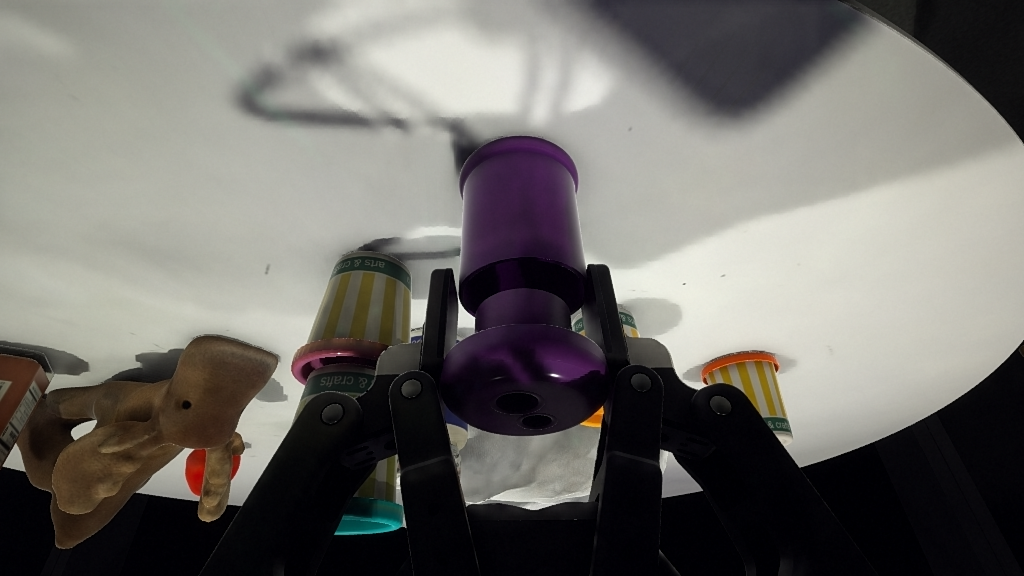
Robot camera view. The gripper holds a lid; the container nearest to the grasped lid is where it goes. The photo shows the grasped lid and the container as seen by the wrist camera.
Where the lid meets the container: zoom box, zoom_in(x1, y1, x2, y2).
zoom_in(340, 210, 650, 520)
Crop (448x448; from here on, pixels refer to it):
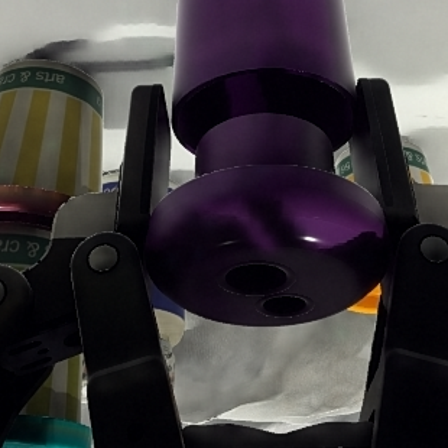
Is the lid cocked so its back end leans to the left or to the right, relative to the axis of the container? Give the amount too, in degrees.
0°
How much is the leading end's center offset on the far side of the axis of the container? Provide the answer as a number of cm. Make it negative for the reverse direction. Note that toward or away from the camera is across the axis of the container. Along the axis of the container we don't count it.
-0.49
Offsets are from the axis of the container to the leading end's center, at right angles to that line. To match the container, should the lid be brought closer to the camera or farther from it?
Farther
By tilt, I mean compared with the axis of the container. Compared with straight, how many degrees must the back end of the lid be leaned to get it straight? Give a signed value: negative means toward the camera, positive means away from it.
+6°
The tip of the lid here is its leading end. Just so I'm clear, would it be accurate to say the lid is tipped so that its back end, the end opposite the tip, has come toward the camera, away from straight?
Yes
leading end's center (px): (264, 156)
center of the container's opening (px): (265, 125)
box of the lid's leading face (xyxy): [195, 113, 332, 193]
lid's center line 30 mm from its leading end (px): (268, 290)
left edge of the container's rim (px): (178, 129)
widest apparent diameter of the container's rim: 173 px
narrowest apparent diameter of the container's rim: 93 px
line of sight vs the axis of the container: 57°
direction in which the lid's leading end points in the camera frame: [-0.01, -0.77, 0.64]
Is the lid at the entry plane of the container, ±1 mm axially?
no
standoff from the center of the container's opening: 1.10 cm
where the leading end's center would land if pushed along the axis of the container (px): (262, 113)
